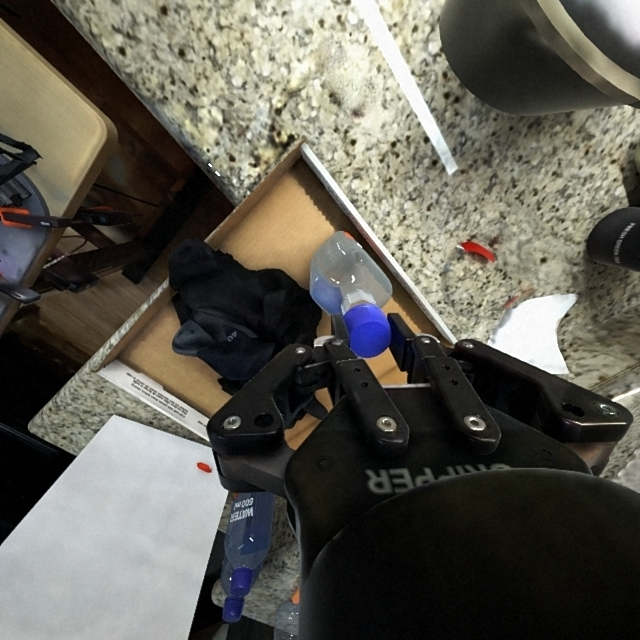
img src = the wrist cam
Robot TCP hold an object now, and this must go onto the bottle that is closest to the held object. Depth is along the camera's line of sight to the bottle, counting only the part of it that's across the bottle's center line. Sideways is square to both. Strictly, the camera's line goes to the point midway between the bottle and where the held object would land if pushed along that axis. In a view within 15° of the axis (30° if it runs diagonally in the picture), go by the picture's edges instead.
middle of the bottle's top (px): (361, 314)
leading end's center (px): (363, 325)
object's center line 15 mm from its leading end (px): (367, 335)
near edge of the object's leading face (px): (354, 305)
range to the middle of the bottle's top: 18.5 cm
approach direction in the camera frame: [-0.03, -0.43, 0.90]
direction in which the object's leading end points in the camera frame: [-0.04, -0.40, 0.91]
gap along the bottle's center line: 10.6 mm
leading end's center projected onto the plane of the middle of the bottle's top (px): (360, 318)
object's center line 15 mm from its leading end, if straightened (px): (367, 335)
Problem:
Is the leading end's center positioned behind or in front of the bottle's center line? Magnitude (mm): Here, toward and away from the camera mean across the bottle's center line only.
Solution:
2.6 mm behind
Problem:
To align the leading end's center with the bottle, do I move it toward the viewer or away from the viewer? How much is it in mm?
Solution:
2.6 mm toward
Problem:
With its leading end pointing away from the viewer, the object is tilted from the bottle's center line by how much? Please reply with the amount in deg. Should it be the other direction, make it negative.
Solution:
1
